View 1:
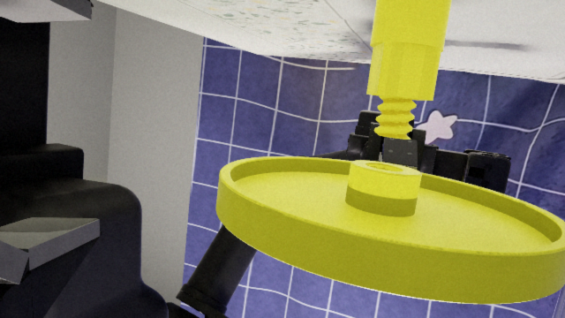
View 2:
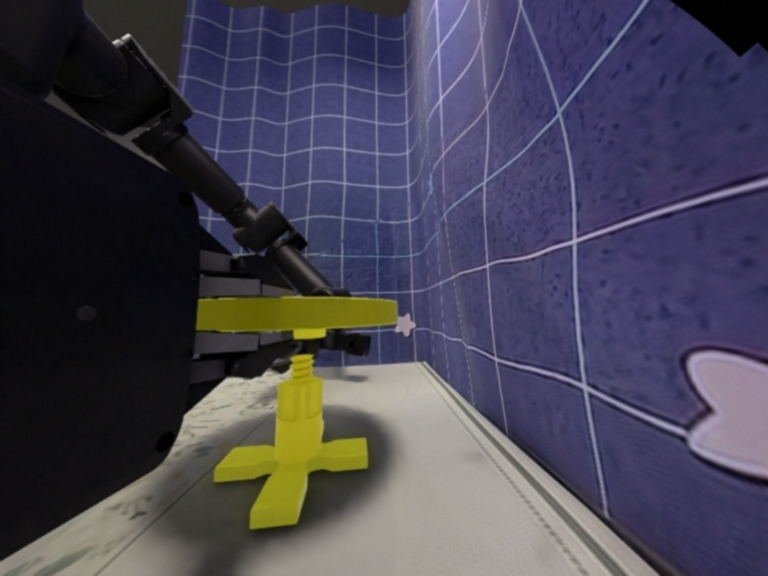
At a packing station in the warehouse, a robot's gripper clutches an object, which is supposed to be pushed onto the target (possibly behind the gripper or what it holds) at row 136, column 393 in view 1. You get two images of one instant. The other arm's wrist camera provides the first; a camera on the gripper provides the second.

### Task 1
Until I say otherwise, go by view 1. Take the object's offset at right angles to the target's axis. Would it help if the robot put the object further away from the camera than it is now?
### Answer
Yes
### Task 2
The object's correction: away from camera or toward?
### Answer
Away from the camera.
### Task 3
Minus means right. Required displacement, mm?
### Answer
-2 mm
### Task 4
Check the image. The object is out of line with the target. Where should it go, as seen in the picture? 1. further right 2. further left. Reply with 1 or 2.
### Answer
1
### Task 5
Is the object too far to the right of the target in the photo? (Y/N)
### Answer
N
